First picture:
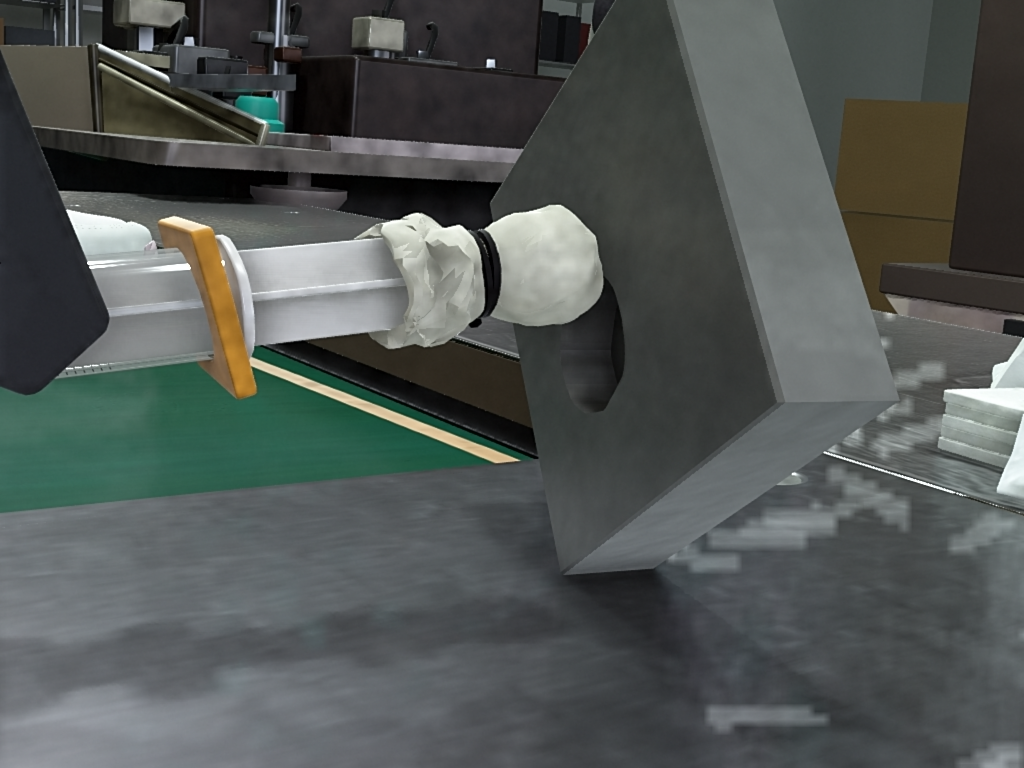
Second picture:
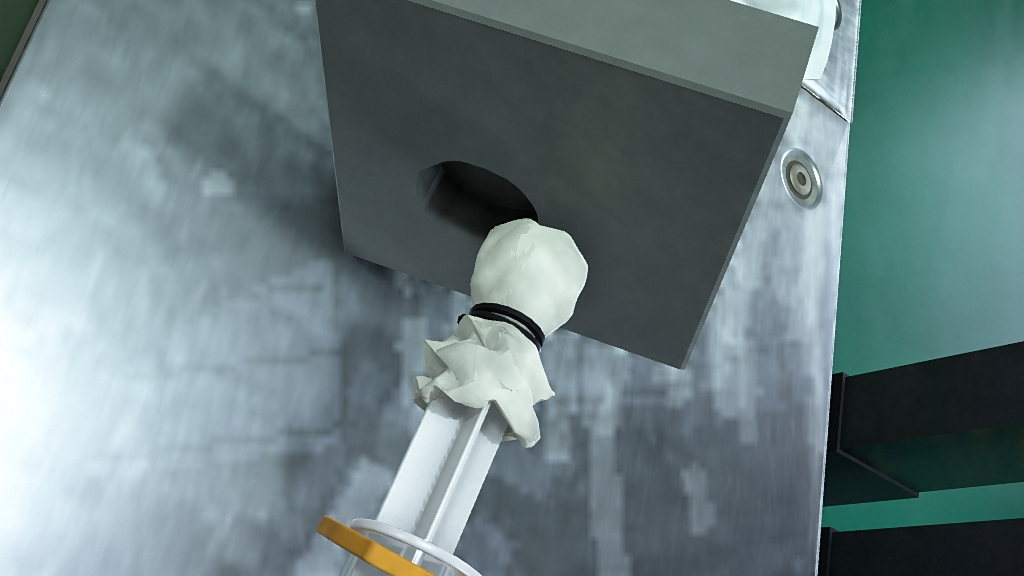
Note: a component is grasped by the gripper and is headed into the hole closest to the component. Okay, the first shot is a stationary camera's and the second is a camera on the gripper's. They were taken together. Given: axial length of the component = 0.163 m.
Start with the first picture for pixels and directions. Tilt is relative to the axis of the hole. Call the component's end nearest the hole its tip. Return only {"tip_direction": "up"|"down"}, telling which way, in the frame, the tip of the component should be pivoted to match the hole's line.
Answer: {"tip_direction": "down"}
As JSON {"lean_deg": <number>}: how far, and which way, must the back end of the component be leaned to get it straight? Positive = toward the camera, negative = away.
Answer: {"lean_deg": -2}
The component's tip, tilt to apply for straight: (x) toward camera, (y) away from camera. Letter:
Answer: x
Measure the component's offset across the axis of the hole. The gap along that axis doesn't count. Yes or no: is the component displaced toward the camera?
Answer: Yes
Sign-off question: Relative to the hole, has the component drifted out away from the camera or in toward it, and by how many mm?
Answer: In toward the camera, 10.3 mm
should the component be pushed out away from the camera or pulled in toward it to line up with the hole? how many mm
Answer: pushed out away from the camera, 10.3 mm
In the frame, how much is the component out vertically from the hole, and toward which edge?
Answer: 13.4 mm, toward the top edge
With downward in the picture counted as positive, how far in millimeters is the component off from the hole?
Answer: -13.4 mm
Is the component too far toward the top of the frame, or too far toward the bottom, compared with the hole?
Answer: Too far toward the top
